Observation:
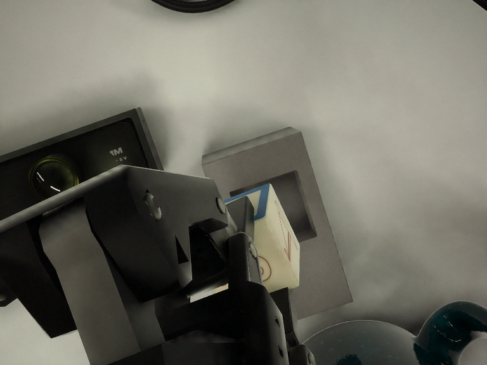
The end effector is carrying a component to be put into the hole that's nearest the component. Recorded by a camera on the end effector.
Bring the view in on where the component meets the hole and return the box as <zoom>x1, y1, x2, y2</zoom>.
<zoom>110, 60, 390, 340</zoom>
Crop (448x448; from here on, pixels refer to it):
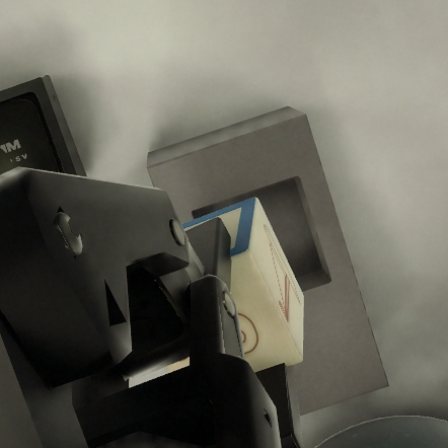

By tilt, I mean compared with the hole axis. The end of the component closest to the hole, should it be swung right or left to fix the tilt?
It should be swung left.

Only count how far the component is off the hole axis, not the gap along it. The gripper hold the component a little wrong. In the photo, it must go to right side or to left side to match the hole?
Right side

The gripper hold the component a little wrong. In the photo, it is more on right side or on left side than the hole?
Left side

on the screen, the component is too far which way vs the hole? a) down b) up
b

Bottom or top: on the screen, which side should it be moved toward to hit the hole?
bottom

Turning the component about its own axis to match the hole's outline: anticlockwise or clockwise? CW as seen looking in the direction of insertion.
Clockwise

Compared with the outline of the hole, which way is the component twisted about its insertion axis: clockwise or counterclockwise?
It's twisted counterclockwise.

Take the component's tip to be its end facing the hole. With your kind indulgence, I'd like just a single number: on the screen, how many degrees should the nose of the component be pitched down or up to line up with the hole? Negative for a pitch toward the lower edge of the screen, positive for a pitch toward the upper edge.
-13°

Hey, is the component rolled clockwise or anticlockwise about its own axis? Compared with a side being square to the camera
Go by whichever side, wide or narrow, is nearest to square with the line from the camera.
Anticlockwise

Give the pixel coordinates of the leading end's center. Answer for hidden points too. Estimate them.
(227, 266)

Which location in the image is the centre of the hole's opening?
(262, 247)

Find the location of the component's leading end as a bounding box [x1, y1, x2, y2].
[148, 194, 304, 332]

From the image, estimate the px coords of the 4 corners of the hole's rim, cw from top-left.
(189, 211), (299, 174), (332, 281), (225, 317)

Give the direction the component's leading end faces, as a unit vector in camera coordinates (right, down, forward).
[0.10, -0.39, 0.92]

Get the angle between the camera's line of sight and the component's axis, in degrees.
28°

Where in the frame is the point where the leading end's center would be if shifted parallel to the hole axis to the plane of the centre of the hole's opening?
(219, 242)
